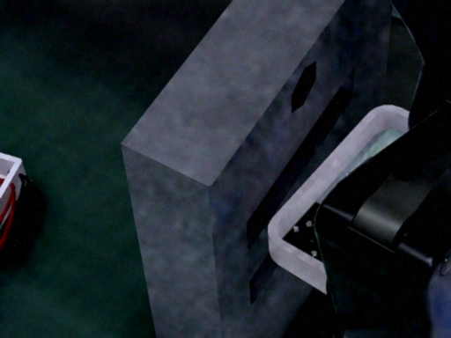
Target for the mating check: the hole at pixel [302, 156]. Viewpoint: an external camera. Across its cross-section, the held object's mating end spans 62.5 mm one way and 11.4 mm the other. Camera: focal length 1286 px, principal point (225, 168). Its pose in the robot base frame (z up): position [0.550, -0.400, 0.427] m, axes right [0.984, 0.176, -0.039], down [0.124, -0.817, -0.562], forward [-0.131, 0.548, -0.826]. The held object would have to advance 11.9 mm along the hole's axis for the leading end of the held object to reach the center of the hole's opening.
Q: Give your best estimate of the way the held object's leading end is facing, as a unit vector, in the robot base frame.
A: [-0.88, 0.47, -0.06]

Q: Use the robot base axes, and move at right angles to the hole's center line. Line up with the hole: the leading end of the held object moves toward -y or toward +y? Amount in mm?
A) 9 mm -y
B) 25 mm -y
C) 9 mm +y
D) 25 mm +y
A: C

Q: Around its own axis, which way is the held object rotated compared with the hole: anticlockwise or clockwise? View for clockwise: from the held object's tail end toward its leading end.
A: Clockwise

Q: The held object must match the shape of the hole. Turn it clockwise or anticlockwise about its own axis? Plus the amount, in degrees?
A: Anticlockwise, 2 deg

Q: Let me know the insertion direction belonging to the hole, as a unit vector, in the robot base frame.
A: [-0.93, 0.36, 0.00]

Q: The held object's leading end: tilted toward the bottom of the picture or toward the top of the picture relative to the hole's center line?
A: Up

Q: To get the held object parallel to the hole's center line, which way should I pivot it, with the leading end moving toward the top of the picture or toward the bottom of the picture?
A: Down

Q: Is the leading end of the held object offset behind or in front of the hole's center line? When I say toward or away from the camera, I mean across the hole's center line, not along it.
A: In front

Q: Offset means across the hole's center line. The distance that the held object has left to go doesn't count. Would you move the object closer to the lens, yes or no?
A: No

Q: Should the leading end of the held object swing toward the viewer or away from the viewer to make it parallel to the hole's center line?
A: Toward

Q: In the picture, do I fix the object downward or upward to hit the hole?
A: Fix it upward in the picture.

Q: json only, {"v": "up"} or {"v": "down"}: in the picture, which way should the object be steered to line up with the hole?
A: {"v": "up"}

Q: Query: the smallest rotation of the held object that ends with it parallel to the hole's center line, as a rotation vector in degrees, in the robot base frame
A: [1, 3, 7]
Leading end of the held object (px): (322, 174)
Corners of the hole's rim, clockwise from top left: (355, 65), (352, 98), (247, 252), (246, 222)
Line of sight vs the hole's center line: 74 deg
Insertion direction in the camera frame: [-0.85, -0.41, 0.32]
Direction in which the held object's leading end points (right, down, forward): [-0.78, -0.46, 0.43]
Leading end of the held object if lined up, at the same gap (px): (336, 172)
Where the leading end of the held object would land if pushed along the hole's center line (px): (287, 158)
